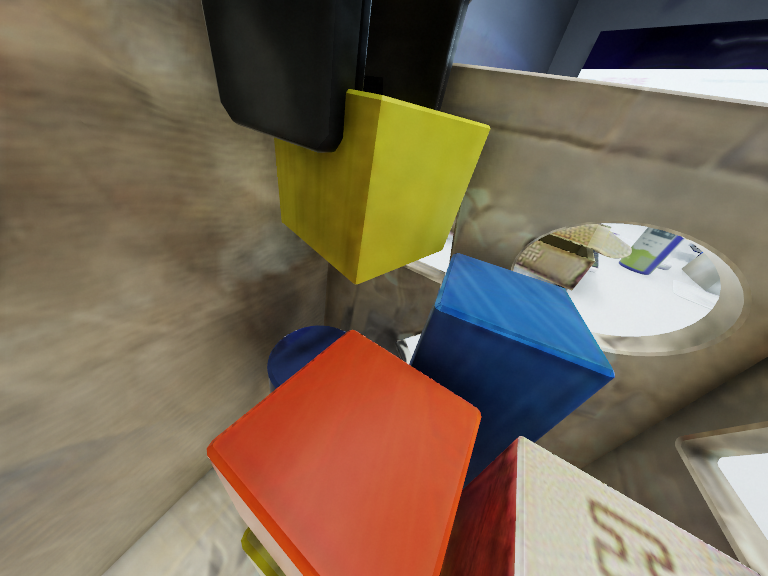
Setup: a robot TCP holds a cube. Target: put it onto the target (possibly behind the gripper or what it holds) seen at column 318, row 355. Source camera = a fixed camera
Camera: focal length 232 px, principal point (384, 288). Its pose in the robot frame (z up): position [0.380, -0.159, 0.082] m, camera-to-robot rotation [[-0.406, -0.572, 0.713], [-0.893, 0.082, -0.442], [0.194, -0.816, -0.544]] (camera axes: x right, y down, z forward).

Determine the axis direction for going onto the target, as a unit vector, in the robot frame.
[0.00, 0.00, -1.00]
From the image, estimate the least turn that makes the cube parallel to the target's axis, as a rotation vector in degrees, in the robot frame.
[2, 3, 0]
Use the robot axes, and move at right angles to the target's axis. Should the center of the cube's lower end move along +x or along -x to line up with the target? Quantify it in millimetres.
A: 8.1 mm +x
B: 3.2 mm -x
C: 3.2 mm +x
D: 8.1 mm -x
B
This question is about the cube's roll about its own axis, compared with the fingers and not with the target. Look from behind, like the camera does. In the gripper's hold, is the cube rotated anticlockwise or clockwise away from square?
It's rotated clockwise by 17 degrees.
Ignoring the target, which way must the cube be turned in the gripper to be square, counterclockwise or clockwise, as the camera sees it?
It must be turned counterclockwise in the gripper.
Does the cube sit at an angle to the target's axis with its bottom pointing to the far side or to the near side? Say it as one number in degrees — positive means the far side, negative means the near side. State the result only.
4
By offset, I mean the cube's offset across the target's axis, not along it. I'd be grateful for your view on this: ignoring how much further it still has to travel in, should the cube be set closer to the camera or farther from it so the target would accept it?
closer
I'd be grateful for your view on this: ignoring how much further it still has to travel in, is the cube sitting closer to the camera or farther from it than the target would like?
farther
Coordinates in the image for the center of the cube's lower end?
(364, 237)
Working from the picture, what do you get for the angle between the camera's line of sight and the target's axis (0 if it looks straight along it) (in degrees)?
39°
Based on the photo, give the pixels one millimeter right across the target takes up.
3.3
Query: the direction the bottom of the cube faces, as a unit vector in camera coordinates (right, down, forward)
[-0.18, 0.78, 0.60]
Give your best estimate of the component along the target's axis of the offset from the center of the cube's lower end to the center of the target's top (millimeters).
38.2 mm
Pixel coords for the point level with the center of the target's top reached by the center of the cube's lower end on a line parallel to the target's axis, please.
(348, 342)
